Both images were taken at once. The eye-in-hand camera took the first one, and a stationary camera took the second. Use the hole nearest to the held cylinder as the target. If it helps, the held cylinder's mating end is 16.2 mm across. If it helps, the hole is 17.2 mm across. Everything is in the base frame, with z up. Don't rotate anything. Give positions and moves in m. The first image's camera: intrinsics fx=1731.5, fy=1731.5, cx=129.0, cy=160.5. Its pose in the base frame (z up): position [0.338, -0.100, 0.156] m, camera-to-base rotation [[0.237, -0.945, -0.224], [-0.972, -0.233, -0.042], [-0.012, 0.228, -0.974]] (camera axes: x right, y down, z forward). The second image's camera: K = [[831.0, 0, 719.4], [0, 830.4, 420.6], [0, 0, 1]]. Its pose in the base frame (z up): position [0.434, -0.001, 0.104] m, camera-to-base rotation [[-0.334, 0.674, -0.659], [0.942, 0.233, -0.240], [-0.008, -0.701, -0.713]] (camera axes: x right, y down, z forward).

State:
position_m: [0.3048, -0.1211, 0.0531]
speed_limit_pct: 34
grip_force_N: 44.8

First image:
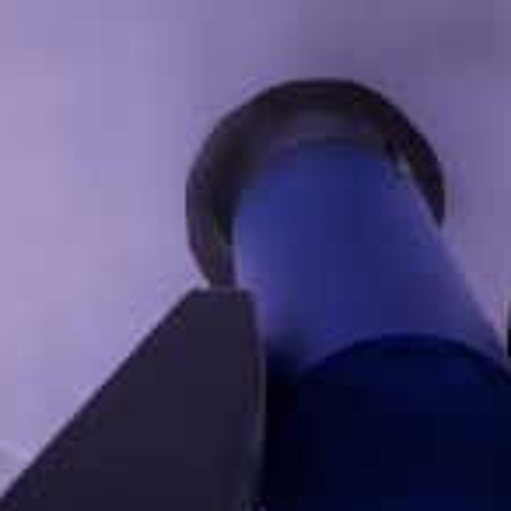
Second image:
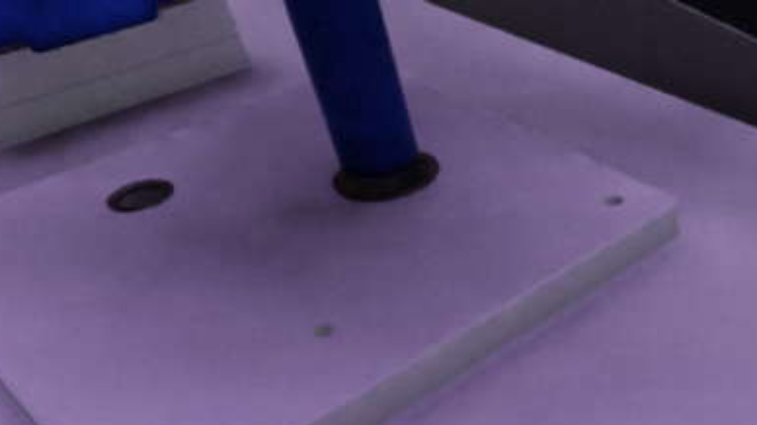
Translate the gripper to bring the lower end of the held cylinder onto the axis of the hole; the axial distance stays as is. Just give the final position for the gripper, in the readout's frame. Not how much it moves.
[0.3057, -0.1197, 0.0531]
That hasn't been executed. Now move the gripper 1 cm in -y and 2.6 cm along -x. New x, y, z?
[0.2788, -0.1311, 0.0531]
